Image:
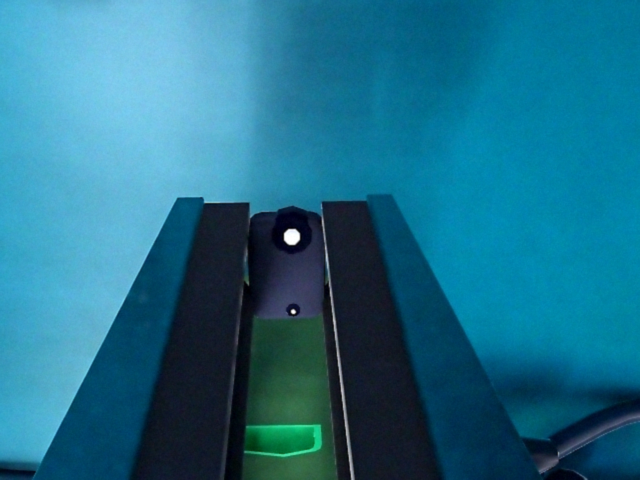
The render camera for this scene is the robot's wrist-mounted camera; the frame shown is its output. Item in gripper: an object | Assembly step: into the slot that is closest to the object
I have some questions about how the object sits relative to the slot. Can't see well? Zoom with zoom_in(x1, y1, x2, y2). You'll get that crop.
zoom_in(110, 120, 470, 480)
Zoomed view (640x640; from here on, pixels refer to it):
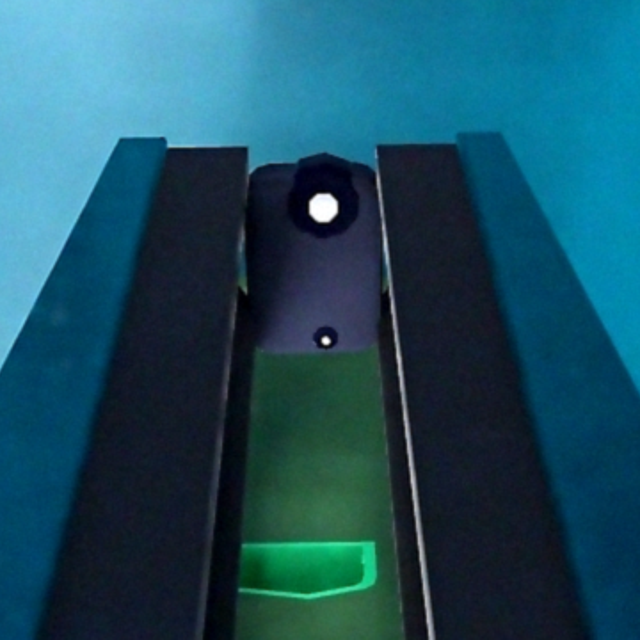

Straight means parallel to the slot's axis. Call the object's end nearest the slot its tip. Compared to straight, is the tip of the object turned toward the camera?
Yes

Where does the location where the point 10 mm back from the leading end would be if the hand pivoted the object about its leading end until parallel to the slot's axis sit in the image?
(316, 266)

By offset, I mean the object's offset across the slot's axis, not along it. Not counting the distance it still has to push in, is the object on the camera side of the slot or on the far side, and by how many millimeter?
On the far side, 2.0 mm.

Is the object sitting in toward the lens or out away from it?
out

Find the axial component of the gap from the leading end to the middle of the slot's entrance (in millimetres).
30.4

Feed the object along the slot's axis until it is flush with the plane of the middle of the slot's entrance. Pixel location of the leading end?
(314, 555)

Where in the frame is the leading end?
(316, 348)

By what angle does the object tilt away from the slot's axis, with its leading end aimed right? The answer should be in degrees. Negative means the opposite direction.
1
